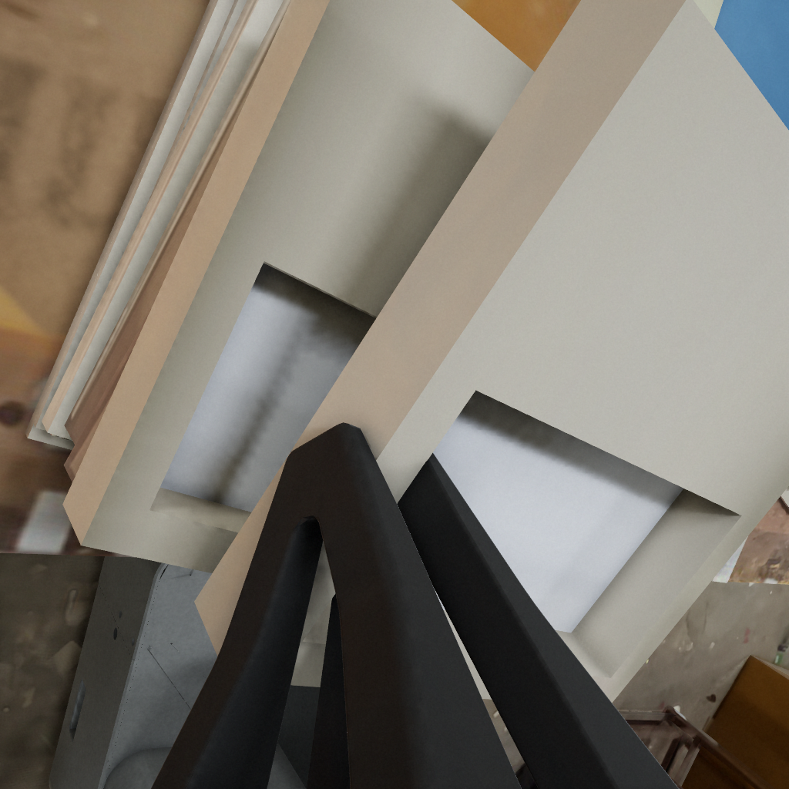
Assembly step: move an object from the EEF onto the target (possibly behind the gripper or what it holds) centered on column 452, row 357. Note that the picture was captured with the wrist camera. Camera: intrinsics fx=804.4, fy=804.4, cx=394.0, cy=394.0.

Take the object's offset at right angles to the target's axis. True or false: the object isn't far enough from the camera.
False
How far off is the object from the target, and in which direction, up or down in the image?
1 mm down
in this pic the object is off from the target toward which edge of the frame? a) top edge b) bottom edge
b
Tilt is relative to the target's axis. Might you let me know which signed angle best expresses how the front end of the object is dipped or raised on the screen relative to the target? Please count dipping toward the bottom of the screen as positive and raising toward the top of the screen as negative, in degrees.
-12°
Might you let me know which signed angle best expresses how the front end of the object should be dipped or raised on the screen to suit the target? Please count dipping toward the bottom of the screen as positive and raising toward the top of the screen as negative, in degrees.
+12°
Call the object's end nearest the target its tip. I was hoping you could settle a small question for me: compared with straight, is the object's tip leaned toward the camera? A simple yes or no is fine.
Yes
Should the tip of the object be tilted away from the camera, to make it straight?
Yes
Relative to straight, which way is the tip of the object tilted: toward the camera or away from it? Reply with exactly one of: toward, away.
toward
